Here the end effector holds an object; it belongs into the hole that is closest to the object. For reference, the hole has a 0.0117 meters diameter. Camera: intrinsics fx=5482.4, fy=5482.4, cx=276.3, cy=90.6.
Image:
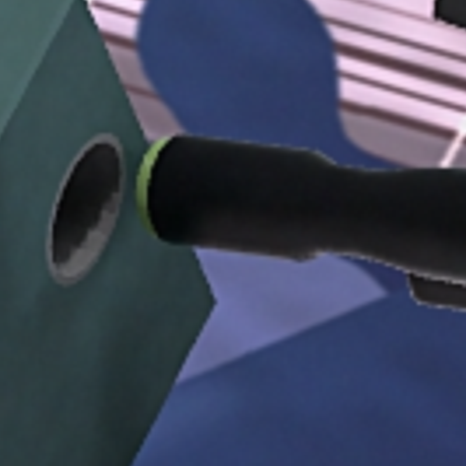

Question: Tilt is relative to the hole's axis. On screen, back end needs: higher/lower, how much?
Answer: Lower, 9°
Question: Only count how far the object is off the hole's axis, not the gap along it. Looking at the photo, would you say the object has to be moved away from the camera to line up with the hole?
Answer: No
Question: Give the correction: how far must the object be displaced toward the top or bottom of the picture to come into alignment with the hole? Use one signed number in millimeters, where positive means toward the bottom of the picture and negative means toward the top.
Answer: +3.7 mm
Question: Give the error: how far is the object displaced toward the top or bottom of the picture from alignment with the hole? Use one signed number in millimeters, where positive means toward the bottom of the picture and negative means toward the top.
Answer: -3.7 mm
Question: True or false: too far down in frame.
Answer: False
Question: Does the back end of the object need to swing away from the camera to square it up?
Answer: Yes
